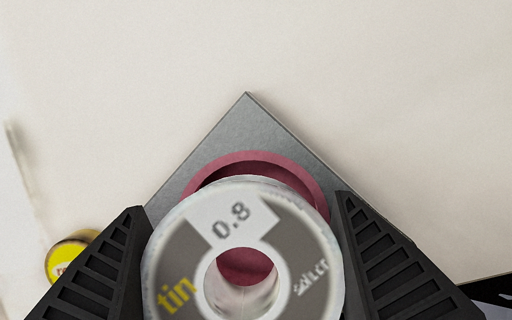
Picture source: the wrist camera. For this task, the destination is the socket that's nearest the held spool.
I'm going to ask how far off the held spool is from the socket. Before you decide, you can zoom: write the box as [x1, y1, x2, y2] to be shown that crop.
[110, 90, 340, 320]
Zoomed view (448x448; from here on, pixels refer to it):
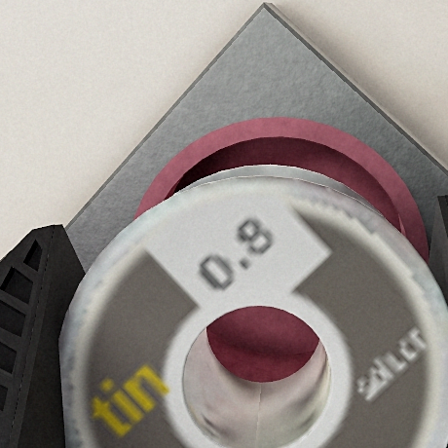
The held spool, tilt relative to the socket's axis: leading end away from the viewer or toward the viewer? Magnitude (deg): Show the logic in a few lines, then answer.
Leading end at x=264, y=323
30 mm back along its center line: x=261, y=379
If it were straight, that would be at x=246, y=410
The difference has a component of 32.0 px toward the viewer
At about 6.59 px/mm, that's 32.0 / 6.59 = 4.9 mm
Its back end leans asin(4.9 / 30) = 9° that way, so its leading end points away from the viewer
So: 9 deg away
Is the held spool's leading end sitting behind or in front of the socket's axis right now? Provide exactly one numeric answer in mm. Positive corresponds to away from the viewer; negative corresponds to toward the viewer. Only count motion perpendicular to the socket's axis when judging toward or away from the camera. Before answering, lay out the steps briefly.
Leading end at x=264, y=323, socket at x=276, y=267
Gap along the axis ≈ 30.0 mm
Pushed straight in, it lands at x=275, y=267
Its miss has a component of 0.0 px toward the viewer
Scale that way ≈ 4.37 px/mm
Offset = 0.0 / 4.37 = 0.0 mm
So: 0.0
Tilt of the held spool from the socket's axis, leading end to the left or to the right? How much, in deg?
2 deg left
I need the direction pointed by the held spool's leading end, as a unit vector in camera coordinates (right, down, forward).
[-0.01, -0.01, 1.00]
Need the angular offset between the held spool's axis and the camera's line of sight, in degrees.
15
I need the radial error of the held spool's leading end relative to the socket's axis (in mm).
0.2
